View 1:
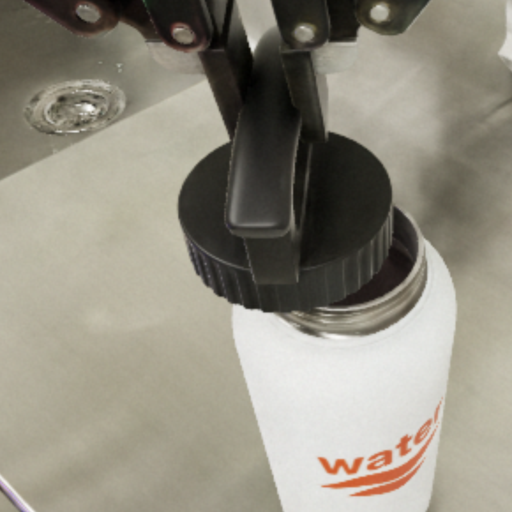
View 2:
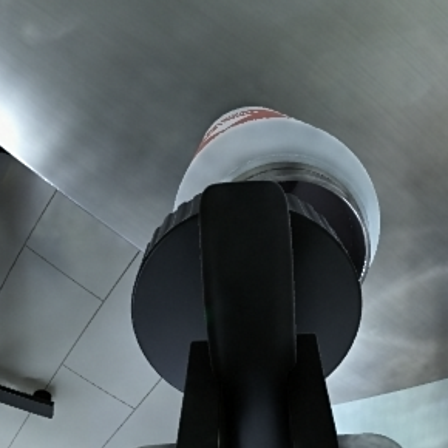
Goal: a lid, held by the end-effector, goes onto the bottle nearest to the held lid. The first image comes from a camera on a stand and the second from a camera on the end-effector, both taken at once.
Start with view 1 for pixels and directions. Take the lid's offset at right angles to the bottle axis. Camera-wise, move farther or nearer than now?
Farther
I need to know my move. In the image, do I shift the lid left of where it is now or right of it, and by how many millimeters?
Right of it, 17.0 mm
